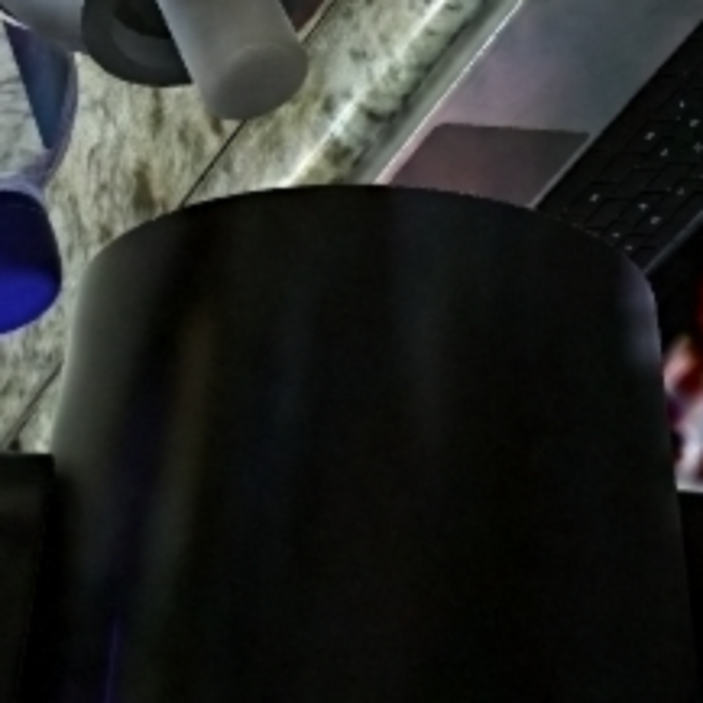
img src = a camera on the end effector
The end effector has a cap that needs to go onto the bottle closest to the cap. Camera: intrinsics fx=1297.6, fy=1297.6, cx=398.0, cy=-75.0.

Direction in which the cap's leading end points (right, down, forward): [0.01, -0.77, 0.64]
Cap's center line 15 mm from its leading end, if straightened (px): [440, 473]
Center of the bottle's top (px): [259, 88]
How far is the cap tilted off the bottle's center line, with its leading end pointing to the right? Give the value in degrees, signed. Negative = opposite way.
26
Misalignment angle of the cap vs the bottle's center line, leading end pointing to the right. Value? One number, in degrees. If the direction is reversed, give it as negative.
26
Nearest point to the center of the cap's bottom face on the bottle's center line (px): [370, 320]
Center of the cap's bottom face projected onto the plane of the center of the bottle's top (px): [255, 88]
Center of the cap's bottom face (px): [366, 320]
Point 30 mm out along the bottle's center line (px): [378, 336]
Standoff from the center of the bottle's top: 28 mm
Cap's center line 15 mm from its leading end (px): [361, 494]
